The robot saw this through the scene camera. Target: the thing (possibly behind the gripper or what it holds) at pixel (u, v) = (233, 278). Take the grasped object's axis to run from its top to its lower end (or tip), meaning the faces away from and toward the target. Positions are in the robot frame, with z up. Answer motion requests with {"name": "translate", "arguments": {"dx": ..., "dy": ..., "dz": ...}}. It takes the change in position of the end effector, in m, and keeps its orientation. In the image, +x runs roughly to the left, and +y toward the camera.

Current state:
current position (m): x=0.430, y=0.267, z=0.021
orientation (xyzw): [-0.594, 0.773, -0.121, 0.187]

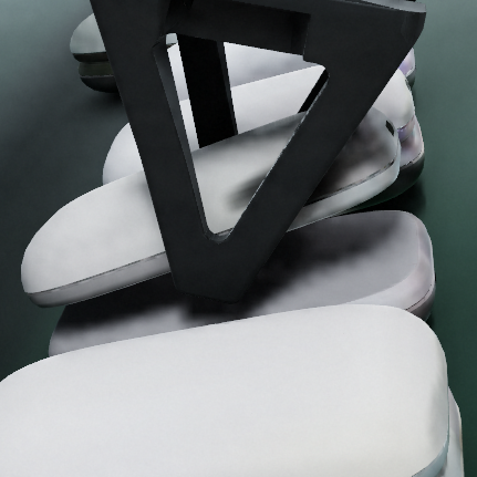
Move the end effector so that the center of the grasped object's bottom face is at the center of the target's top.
{"name": "translate", "arguments": {"dx": 0.000, "dy": 0.003, "dz": -0.012}}
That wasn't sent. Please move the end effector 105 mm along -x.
{"name": "translate", "arguments": {"dx": -0.105, "dy": 0.000, "dz": 0.000}}
